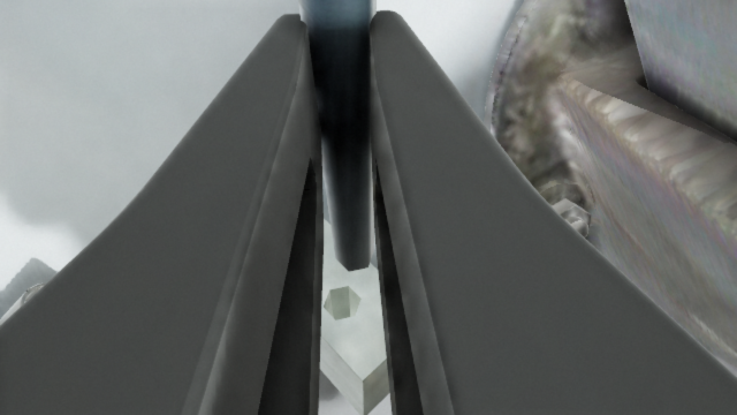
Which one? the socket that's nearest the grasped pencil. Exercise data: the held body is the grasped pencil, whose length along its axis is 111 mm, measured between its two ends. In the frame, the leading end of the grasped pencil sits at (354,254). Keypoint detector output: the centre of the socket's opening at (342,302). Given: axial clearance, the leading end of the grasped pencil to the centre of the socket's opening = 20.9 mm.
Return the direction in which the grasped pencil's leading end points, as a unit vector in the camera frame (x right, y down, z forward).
[0.01, 0.50, 0.86]
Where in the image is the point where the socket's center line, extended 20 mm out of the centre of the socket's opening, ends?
(338,260)
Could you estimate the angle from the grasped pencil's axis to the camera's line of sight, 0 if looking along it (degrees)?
25
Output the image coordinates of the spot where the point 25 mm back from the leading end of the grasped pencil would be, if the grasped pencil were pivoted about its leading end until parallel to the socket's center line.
(352,174)
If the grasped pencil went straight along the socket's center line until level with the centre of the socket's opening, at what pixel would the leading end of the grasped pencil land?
(356,299)
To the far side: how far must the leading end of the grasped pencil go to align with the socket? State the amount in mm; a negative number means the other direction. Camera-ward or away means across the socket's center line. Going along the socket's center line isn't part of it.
-0.4
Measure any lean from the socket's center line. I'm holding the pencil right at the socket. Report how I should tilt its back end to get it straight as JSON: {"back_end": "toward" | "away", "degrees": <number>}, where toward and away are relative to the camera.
{"back_end": "away", "degrees": 4}
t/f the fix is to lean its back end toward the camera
false
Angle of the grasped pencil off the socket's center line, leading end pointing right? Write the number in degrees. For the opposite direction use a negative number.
1
